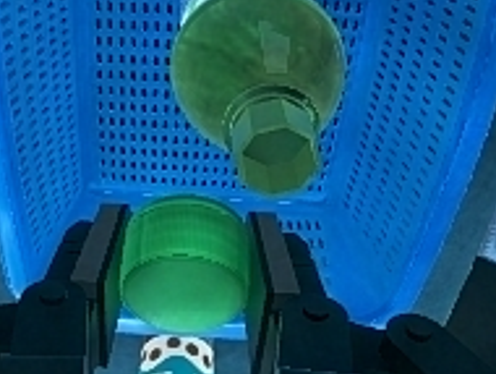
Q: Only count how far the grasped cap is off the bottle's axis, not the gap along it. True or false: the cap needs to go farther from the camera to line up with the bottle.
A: False
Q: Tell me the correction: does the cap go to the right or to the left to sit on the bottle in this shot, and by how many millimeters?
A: To the right, 25.1 millimeters
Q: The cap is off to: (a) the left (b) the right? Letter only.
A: a
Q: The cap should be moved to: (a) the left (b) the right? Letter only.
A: b
